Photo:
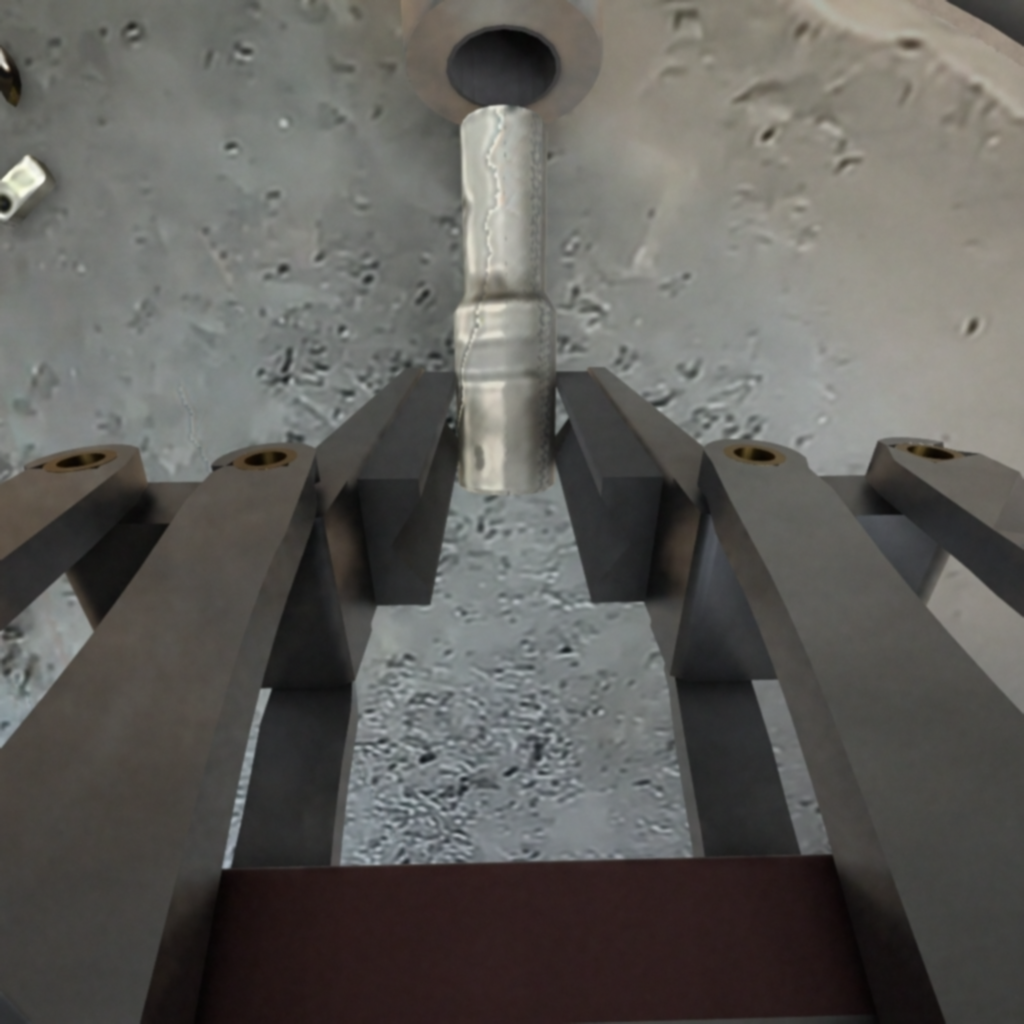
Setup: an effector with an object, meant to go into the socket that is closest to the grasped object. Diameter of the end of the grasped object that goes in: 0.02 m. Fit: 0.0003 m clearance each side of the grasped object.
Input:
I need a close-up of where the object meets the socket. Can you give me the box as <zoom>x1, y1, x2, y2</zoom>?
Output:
<zoom>270, 0, 870, 600</zoom>
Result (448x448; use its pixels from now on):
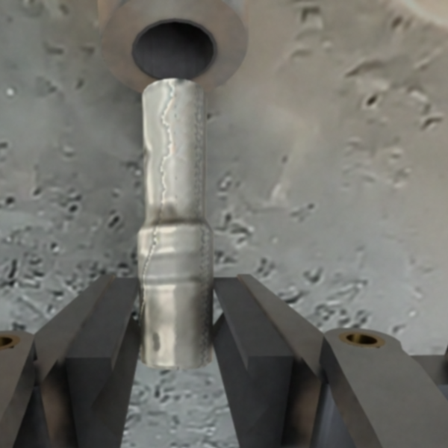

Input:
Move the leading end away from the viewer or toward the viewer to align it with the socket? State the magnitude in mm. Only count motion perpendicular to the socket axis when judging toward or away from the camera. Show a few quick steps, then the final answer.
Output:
Leading end at (174, 94), socket at (174, 53)
Gap along the axis ≈ 8.7 mm
Pushed straight in, it lands at (173, 60)
Its miss has a component of 6.3 px away from the viewer
Scale that way ≈ 2.72 px/mm
Offset = 6.3 / 2.72 = 2.3 mm
=> Toward, 2.3 mm

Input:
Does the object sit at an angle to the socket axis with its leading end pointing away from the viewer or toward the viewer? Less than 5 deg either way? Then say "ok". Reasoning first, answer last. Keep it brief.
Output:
If it were straight, the object would be seen about 60° from end-on
It's seen about 67° from end-on
Its tail end leans 67 - 60 = 7° away from the viewer, so its leading end points toward the viewer
=> Toward

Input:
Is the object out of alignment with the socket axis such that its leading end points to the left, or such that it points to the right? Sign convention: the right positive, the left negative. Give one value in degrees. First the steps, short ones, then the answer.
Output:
Leading end at (174, 94)
50 mm back along its center line: (176, 282)
If it were straight, that would be at (179, 281)
The difference has a component of 2.9 px to the left
At about 3.34 px/mm, that's 2.9 / 3.34 = 0.9 mm
Its tail end leans asin(0.9 / 50) = 1° that way, so its leading end points to the right
=> 1
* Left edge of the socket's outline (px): (135, 54)
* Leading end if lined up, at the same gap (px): (175, 89)
